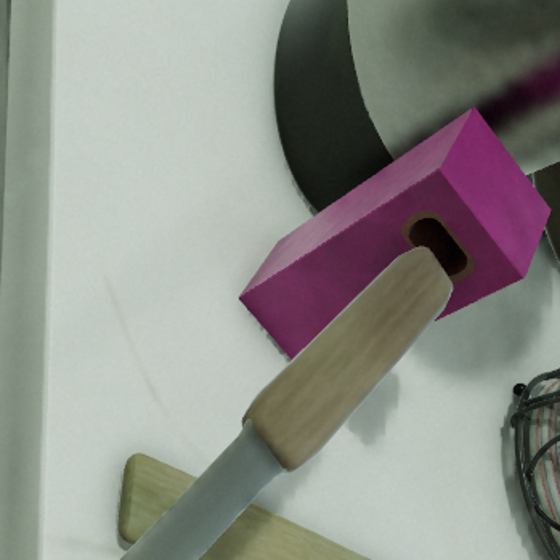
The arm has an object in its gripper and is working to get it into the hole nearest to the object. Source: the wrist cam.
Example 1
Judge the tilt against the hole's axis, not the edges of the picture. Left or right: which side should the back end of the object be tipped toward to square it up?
Right
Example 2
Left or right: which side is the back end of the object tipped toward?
Left
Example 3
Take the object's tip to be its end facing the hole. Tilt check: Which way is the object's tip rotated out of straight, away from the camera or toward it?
The tip is rotated 4° away from the camera.
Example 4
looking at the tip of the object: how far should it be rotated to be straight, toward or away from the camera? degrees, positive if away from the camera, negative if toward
-4°
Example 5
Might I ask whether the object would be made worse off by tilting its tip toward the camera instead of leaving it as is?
No
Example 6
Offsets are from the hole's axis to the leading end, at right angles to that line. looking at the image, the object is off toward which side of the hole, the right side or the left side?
the right side
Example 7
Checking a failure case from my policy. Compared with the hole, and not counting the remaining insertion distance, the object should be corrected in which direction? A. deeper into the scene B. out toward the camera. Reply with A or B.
A
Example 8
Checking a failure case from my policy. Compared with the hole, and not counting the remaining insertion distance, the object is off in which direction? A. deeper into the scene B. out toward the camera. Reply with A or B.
B
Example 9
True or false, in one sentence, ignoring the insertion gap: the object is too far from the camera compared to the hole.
False, it is not too far from the camera.
